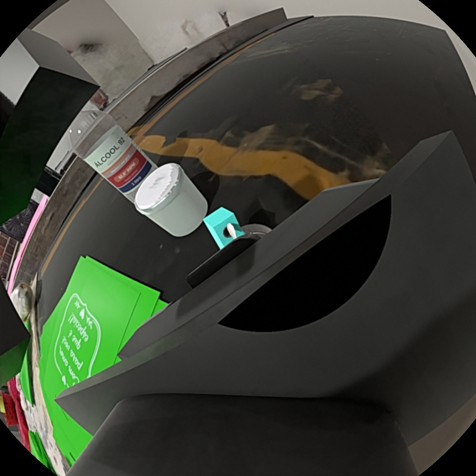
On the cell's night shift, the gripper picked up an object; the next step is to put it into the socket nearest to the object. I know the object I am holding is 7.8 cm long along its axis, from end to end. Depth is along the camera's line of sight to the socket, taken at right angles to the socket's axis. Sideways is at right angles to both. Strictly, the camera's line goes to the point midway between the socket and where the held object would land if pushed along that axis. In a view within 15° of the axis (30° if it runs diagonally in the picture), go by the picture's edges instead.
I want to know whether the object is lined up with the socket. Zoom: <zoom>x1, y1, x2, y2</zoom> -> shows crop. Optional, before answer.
<zoom>180, 180, 280, 280</zoom>
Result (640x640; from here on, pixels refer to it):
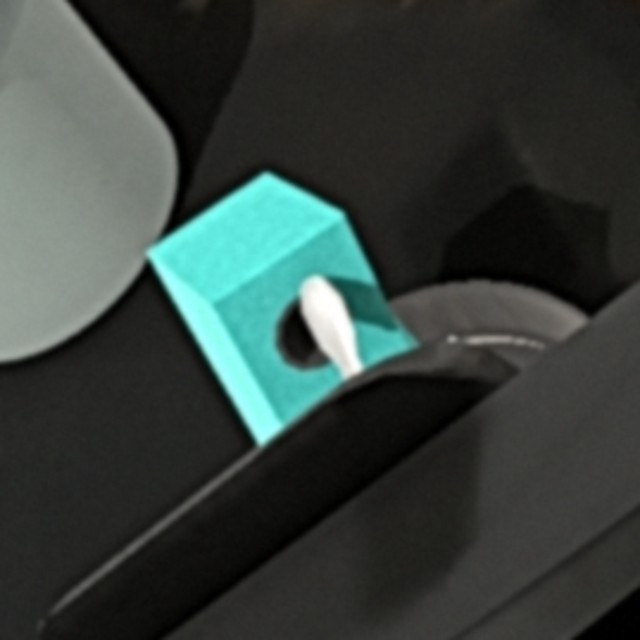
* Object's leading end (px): (311, 282)
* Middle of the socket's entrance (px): (313, 330)
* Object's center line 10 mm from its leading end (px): (333, 330)
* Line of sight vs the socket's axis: 32°
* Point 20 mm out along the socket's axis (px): (389, 386)
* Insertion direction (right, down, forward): [-0.46, -0.34, 0.82]
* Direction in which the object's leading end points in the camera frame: [-0.29, -0.60, 0.74]
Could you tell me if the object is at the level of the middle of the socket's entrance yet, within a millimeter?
Yes
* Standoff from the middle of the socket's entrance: 0.5 mm
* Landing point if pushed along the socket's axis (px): (310, 281)
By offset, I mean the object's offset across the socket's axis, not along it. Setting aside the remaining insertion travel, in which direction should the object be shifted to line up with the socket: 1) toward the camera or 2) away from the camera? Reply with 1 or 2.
2
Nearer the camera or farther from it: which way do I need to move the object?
Farther from it.
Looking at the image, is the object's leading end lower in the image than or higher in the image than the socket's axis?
Higher
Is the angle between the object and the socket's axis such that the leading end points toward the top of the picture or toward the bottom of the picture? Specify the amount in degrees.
19° up
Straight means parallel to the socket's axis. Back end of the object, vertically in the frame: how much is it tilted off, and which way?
19°, down
